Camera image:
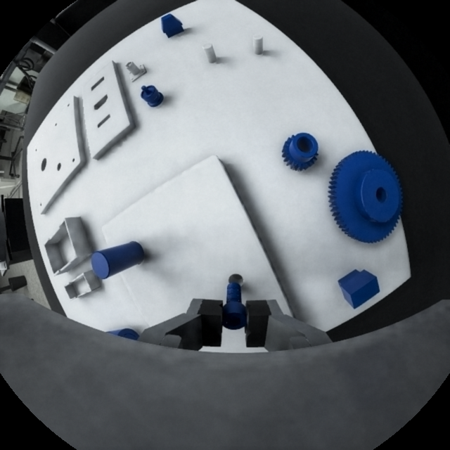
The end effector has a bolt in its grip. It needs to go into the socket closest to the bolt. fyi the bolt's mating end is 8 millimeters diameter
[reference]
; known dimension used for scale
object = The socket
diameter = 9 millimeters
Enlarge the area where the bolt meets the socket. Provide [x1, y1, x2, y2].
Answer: [170, 250, 270, 350]
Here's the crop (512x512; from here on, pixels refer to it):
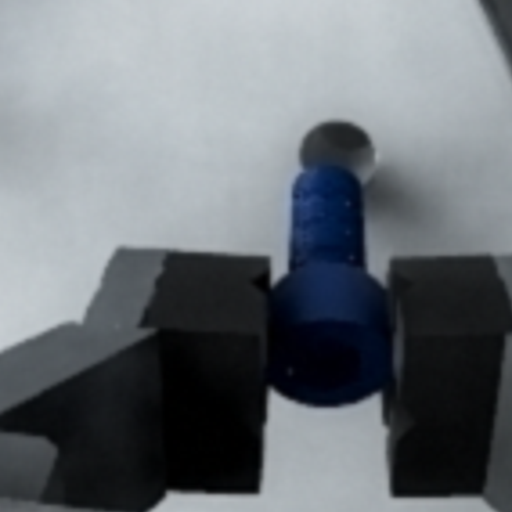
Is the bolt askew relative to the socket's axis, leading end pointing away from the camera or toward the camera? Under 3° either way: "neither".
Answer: Toward
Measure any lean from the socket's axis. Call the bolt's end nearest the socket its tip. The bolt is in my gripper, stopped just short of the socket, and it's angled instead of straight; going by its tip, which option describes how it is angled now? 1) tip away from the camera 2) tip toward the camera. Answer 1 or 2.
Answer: 2
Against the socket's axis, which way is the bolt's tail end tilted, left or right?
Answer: Right
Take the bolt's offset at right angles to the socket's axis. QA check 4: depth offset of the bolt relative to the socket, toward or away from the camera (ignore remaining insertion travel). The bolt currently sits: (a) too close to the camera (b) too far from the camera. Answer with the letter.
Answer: b
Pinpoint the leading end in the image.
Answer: (327, 189)
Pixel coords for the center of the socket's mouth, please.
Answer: (338, 157)
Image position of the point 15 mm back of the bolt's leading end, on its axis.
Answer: (327, 274)
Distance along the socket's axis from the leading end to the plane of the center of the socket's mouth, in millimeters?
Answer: 5 mm
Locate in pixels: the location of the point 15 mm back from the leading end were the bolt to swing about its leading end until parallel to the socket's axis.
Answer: (309, 247)
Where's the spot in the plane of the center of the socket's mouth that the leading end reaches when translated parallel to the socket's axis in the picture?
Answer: (331, 175)
